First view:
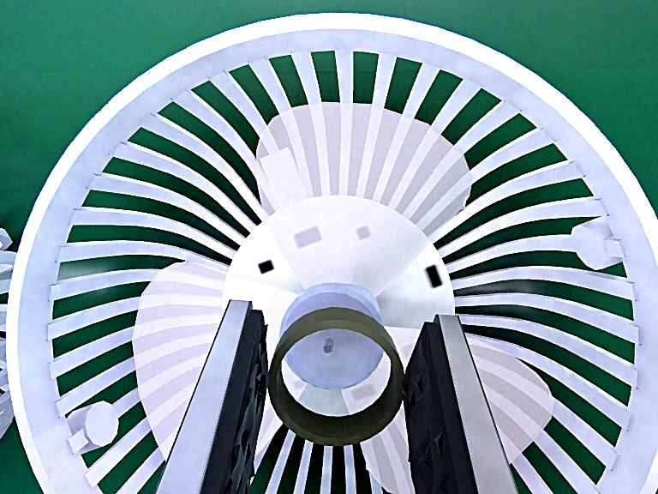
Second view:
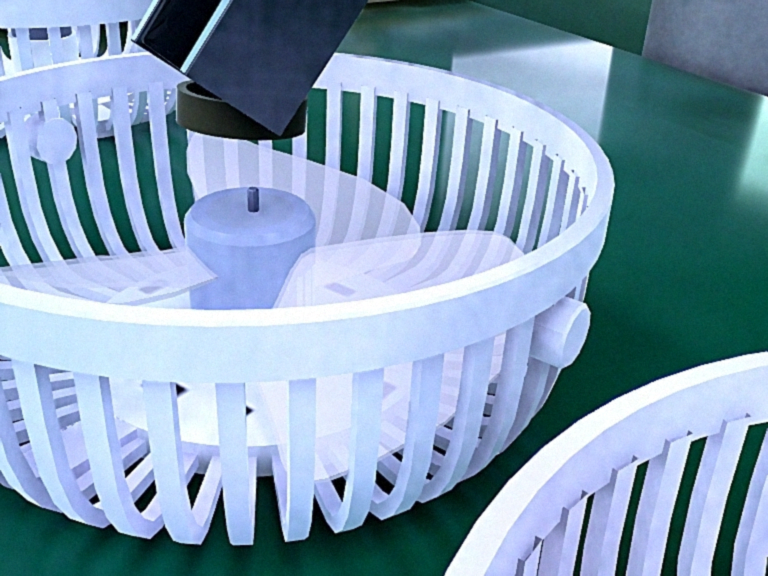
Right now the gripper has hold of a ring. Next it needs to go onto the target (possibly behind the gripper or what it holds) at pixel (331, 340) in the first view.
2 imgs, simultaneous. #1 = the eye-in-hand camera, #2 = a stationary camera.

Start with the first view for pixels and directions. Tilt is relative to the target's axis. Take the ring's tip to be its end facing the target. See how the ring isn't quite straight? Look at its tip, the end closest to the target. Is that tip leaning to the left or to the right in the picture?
Left

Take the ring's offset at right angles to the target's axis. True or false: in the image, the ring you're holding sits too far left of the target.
False

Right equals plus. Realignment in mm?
-2.2 mm

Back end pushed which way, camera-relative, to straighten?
Toward the camera.

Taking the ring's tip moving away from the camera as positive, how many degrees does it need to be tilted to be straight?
6°

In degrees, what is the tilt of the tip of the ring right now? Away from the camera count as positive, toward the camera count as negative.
-6°

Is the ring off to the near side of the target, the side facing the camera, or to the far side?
near

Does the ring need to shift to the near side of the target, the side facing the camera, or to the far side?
far

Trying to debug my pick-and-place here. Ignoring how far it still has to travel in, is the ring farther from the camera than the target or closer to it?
Closer
